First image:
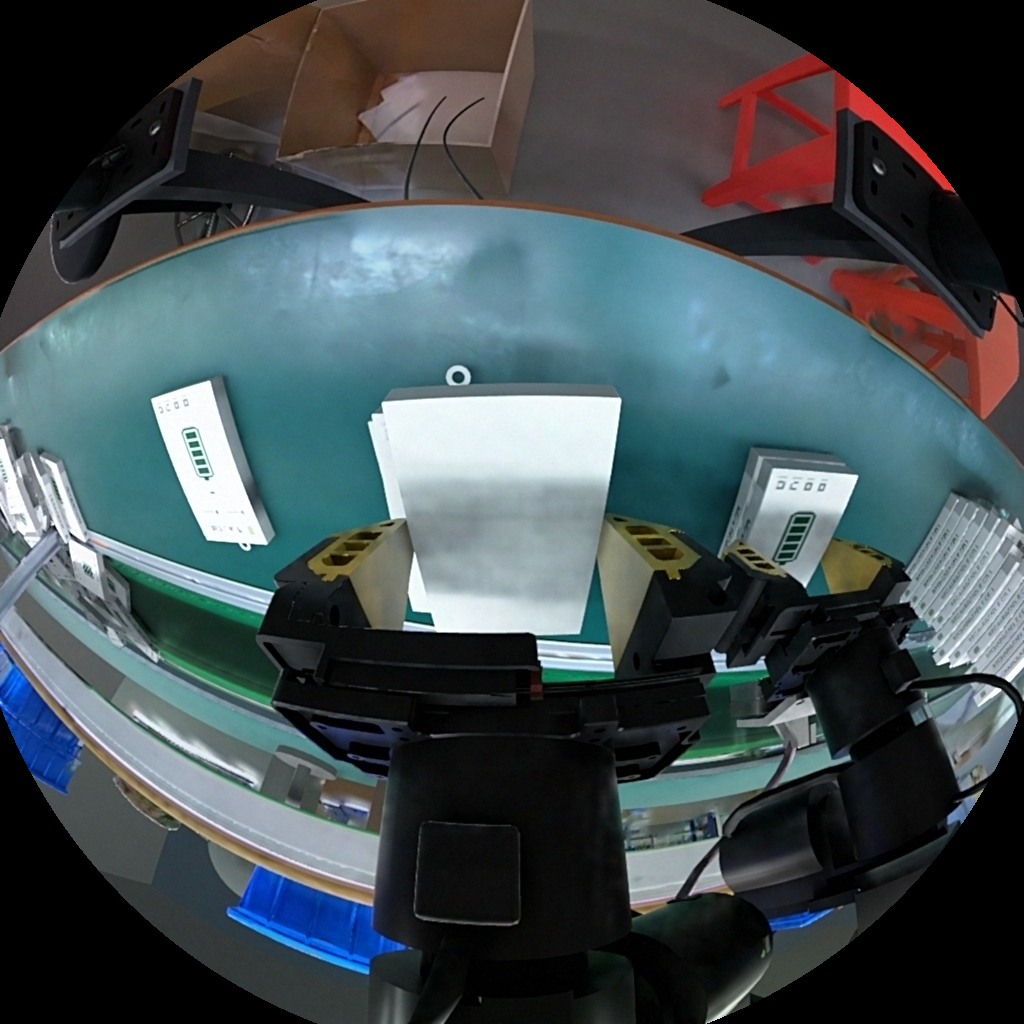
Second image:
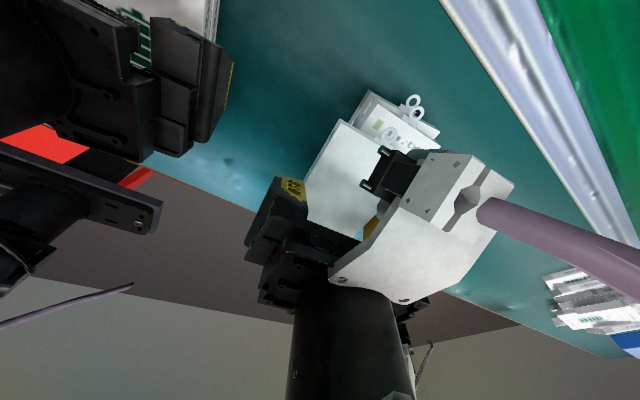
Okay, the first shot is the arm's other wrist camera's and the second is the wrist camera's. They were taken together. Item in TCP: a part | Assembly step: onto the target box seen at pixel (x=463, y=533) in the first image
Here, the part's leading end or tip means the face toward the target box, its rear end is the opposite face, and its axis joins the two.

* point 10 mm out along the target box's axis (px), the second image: [366, 185]
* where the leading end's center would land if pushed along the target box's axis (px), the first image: [508, 502]
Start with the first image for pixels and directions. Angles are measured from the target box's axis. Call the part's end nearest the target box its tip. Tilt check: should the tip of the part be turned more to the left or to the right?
right
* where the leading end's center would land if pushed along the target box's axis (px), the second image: [335, 184]
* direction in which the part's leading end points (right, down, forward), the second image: [0.00, -0.61, 0.79]
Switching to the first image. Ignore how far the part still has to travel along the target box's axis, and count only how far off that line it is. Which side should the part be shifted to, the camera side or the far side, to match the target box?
The far side, 25 mm.
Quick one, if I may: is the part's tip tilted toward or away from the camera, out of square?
Toward
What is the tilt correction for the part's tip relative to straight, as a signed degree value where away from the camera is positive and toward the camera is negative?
+4°
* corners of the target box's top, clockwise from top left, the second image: [377, 102], [442, 146], [357, 225], [304, 205]
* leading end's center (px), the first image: [505, 528]
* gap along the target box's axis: 21 mm
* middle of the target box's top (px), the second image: [364, 179]
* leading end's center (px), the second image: [337, 197]
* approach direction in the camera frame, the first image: [0.06, -0.56, 0.83]
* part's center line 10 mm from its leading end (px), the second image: [338, 203]
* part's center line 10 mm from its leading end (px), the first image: [505, 544]
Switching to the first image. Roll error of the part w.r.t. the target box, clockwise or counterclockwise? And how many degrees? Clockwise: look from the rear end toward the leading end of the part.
counterclockwise, 1°
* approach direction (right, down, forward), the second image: [-0.01, -0.68, 0.73]
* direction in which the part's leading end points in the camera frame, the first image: [0.00, -0.62, 0.78]
